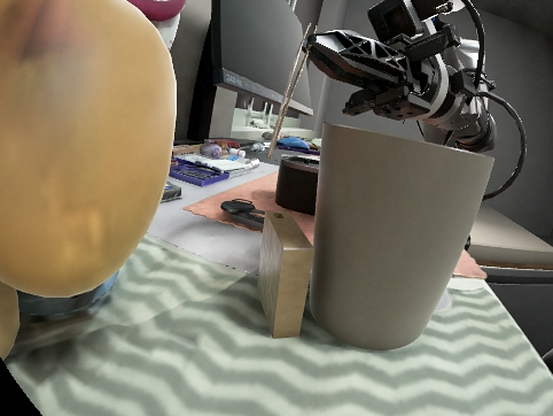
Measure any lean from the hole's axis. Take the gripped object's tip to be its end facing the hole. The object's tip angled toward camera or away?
toward
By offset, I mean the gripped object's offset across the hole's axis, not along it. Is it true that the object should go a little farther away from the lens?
No
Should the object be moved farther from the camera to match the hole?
No
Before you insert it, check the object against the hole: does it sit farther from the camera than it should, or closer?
Farther
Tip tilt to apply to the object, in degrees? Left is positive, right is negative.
-6°
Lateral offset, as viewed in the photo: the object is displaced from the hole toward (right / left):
Left
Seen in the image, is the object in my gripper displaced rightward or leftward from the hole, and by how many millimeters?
Leftward, 9.4 mm
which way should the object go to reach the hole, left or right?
right
